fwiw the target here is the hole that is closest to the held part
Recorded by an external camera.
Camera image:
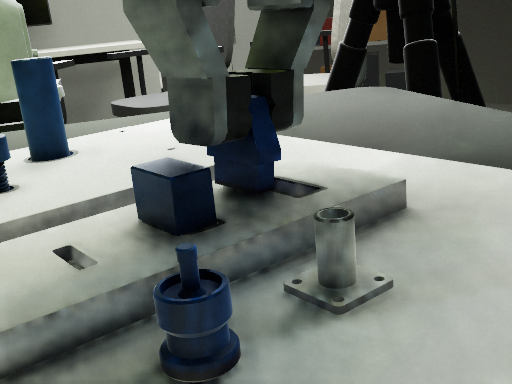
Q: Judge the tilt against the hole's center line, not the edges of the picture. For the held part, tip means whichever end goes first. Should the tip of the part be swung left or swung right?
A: It should be swung right.

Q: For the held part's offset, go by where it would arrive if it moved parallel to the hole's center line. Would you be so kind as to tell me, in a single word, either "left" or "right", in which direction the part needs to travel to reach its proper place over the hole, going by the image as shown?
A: right

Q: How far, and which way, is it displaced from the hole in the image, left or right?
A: 12.5 mm left

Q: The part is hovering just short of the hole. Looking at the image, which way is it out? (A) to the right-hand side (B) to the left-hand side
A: B
